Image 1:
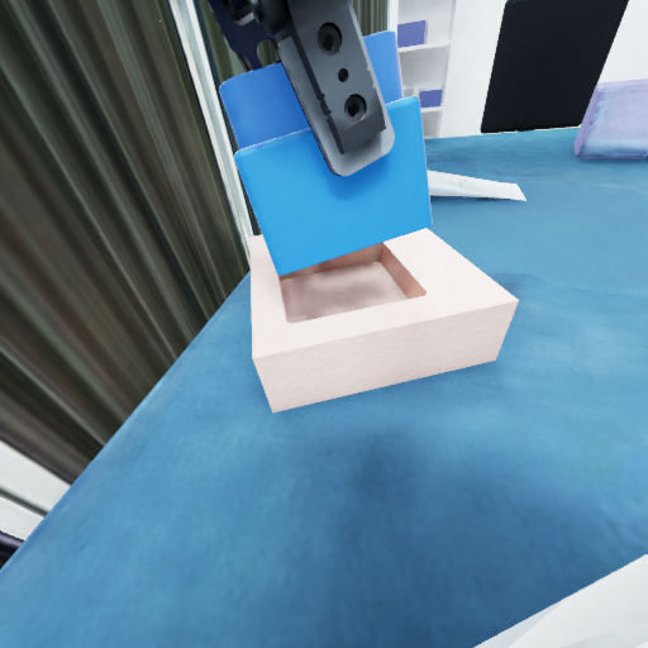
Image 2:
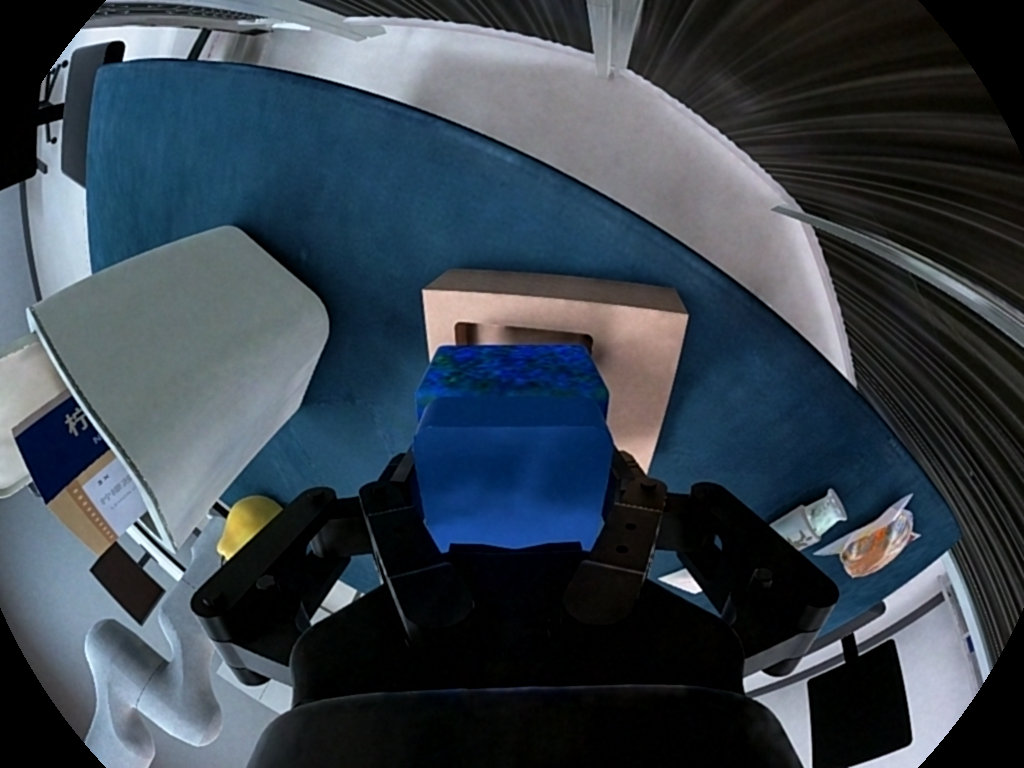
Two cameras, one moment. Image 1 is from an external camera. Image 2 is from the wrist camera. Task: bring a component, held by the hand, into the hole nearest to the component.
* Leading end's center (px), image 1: [339, 237]
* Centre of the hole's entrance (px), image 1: [341, 273]
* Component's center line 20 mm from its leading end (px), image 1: [328, 193]
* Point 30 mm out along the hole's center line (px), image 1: [336, 216]
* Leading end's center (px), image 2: [511, 411]
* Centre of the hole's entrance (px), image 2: [520, 387]
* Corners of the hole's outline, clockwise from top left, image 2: [453, 321], [594, 334], [579, 446], [462, 429]
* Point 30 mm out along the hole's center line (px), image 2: [506, 424]
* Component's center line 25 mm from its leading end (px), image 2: [512, 442]
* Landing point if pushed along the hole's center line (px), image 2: [520, 388]
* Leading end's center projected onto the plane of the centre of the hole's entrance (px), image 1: [341, 273]
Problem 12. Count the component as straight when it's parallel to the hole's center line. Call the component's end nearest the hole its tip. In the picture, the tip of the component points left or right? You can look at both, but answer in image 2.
left
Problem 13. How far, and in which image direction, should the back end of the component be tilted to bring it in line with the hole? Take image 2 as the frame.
10° to the left
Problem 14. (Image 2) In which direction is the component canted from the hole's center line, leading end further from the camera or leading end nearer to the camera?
Further
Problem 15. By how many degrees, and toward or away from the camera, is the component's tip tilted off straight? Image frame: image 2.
11 degrees, away from the camera.
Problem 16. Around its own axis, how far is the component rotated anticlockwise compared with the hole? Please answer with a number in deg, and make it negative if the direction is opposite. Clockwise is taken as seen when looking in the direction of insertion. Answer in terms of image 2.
1
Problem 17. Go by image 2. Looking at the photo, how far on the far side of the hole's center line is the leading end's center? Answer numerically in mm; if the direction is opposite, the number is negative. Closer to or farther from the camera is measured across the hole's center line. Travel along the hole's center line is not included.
0.3
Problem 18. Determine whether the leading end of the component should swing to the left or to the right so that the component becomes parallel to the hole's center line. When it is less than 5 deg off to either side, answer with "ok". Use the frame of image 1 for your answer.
Left
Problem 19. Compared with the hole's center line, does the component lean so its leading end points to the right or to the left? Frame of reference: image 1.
Right
